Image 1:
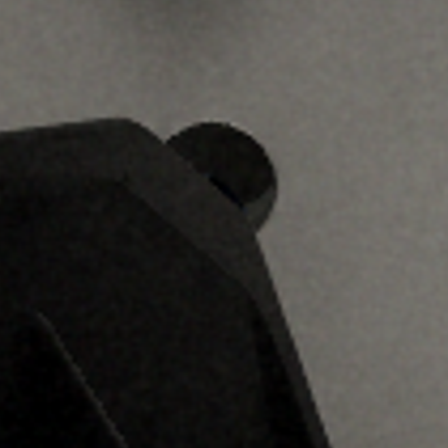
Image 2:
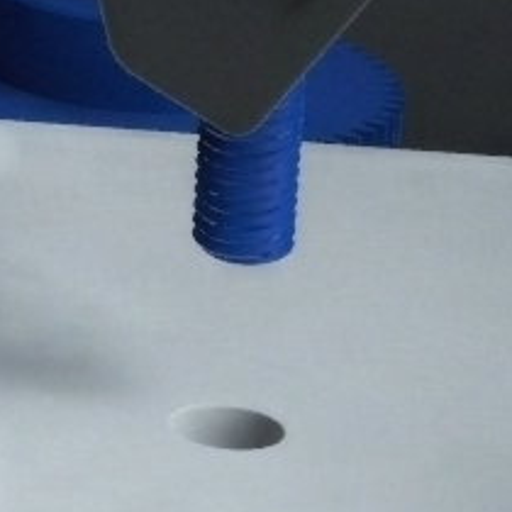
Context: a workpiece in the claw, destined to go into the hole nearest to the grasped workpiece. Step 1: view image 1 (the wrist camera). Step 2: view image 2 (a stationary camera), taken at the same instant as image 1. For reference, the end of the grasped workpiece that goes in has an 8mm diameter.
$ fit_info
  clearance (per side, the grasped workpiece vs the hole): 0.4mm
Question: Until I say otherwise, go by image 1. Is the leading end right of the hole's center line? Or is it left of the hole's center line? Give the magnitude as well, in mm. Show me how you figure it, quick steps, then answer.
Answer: Leading end at (190, 228), hole at (212, 185)
Gap along the axis ≈ 15.8 mm
Pushed straight in, it lands at (207, 181)
Its miss has a component of 4.8 px left
Scale that way ≈ 14.06 px/mm
Offset = 4.8 / 14.06 = 0.3 mm
=> 0.3 mm left
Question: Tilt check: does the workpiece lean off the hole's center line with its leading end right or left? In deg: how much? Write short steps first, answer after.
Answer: Leading end at (190, 228)
10 mm back along its center line: (152, 273)
If it were straight, that would be at (178, 262)
The difference has a component of 26.0 px left
At about 15.94 px/mm, that's 26.0 / 15.94 = 1.6 mm
Its tail end leans asin(1.6 / 10) = 9° that way, so its leading end points right
=> 9° right
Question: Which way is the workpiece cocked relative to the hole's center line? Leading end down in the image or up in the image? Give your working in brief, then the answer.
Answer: Leading end at (190, 228)
10 mm back along its center line: (152, 273)
If it were straight, that would be at (178, 262)
The difference has a component of 12.5 px down in the image
At about 15.67 px/mm, that's 12.5 / 15.67 = 0.8 mm
Its tail end leans asin(0.8 / 10) = 5° that way, so its leading end points up in the image
=> up
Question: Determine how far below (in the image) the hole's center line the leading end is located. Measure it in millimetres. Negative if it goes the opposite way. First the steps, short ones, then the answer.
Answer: Leading end at (190, 228), hole at (212, 185)
Gap along the axis ≈ 15.8 mm
Pushed straight in, it lands at (207, 181)
Its miss has a component of 3.9 px up in the image
Scale that way ≈ 13.83 px/mm
Offset = 3.9 / 13.83 = 0.3 mm
=> -0.3
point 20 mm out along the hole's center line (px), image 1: (190, 246)
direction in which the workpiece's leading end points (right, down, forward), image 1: [0.23, -0.13, 0.96]
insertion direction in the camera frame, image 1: [0.07, -0.06, 1.00]
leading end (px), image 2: (243, 241)
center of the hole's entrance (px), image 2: (227, 425)
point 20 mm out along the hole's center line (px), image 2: (254, 191)
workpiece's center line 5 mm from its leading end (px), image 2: (246, 185)
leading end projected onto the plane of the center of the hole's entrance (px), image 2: (222, 425)
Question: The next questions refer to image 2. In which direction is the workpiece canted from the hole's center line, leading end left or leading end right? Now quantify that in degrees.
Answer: 2° right
